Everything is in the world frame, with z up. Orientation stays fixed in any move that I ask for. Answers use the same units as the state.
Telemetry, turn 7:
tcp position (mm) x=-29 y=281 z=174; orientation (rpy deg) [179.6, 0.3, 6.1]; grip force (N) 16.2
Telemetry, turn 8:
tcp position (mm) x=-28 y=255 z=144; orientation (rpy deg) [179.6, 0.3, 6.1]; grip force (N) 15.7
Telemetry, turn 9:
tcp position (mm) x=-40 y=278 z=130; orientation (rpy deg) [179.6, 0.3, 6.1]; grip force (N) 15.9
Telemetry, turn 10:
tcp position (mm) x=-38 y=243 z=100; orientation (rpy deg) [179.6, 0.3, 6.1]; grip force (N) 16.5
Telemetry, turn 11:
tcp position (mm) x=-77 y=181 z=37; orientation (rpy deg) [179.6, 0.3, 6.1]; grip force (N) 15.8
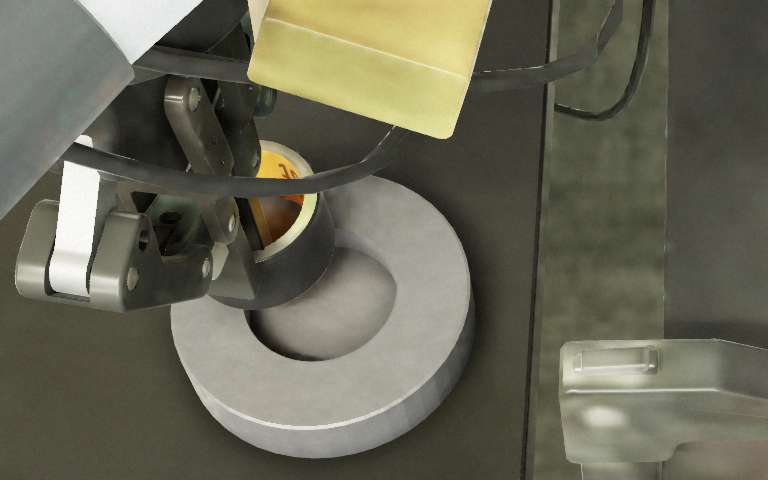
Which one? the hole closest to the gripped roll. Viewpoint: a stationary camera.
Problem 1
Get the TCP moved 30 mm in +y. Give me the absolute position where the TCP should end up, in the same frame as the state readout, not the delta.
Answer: x=-77 y=211 z=37
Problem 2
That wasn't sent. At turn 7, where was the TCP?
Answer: x=-29 y=281 z=174
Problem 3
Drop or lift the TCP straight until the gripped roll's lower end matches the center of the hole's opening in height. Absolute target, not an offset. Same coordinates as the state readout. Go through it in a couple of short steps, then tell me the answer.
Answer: Now at x=-77 y=181 z=37
Move by x=0 y=0 z=-2
x: -77 + 0 = -77
y: 181 + 0 = 181
z: 37 - 2 = 35
=> x=-77 y=181 z=35
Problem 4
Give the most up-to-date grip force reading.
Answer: 15.8 N
